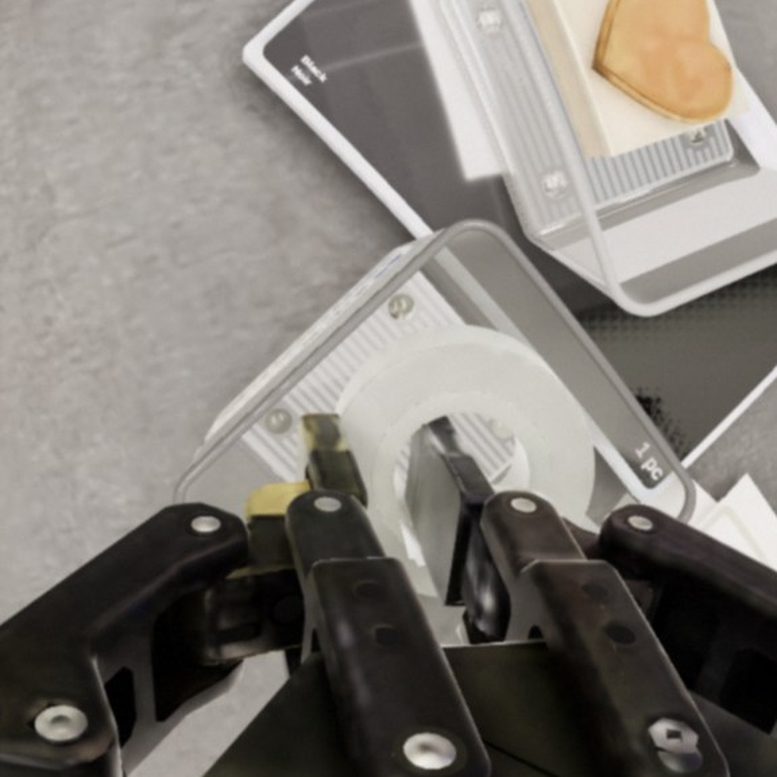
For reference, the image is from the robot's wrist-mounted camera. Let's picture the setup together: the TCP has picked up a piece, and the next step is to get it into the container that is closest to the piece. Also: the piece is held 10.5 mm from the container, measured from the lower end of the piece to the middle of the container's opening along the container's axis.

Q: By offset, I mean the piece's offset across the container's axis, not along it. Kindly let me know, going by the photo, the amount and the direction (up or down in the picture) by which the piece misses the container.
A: Up, 17.6 mm
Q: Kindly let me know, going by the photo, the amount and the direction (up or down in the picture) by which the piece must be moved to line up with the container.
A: Down, 17.6 mm
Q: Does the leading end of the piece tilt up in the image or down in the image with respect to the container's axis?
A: Up
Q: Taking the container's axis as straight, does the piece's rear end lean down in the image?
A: Yes
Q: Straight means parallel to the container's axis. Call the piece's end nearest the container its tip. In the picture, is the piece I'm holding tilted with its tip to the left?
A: No
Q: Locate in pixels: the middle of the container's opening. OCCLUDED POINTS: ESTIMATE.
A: (457, 505)
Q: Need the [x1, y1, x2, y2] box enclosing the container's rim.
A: [167, 213, 701, 741]
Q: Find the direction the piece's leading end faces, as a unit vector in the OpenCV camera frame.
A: [0.13, -0.38, 0.91]
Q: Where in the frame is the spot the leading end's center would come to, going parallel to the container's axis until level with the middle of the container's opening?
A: (441, 433)
